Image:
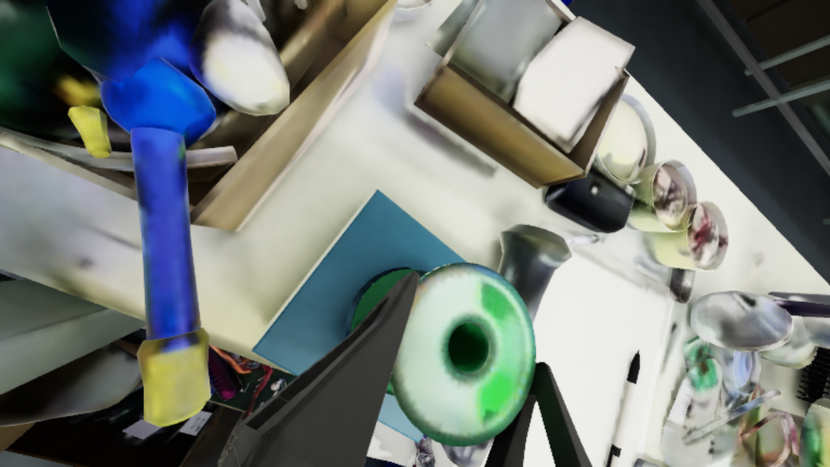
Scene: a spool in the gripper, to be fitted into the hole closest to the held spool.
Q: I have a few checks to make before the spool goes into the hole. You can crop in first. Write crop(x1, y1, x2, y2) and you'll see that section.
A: crop(280, 220, 490, 430)
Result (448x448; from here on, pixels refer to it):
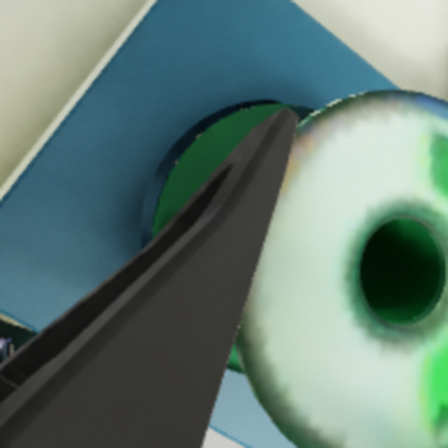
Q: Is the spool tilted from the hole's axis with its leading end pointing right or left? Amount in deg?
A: Left, 3 deg
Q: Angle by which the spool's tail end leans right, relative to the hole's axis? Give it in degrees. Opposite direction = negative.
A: 3
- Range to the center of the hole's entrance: 21.1 cm
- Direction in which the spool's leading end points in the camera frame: [-0.38, 0.20, 0.90]
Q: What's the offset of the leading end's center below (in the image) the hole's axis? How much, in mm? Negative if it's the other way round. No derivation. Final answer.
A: -0.2
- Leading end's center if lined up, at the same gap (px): (277, 232)
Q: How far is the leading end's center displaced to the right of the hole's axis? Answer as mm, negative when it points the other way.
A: 0.7
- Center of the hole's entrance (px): (262, 218)
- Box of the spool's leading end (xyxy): [150, 104, 389, 372]
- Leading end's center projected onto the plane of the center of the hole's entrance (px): (264, 218)
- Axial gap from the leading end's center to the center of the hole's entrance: 16.0 mm
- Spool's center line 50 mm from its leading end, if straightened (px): (346, 294)
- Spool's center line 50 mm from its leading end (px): (355, 255)
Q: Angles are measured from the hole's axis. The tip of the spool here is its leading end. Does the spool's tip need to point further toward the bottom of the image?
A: No
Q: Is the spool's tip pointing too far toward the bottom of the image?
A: Yes
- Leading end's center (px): (279, 232)
